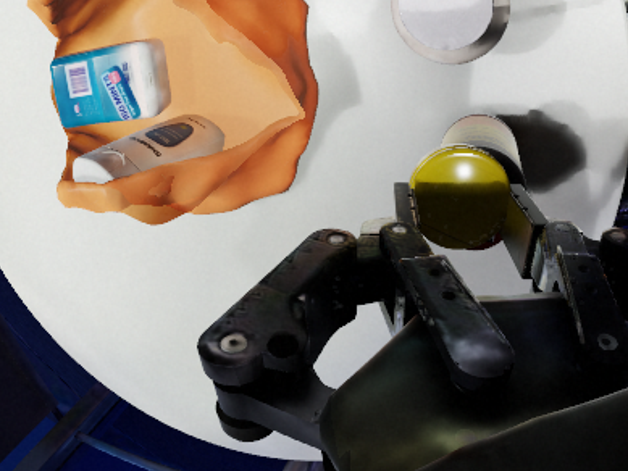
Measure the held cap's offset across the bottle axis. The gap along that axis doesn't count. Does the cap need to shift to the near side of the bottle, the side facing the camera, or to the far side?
far
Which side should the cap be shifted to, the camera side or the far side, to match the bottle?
The far side, 14.3 mm.
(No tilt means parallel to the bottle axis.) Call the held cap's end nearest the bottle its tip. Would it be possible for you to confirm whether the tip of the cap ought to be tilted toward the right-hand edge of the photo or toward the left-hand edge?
It ought to be tilted toward the right-hand edge.
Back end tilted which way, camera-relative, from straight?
Toward the camera.
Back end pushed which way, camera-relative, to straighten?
Away from the camera.
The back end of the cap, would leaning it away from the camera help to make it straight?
Yes
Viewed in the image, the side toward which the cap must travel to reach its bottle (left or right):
Right
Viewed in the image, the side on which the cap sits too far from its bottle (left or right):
Left
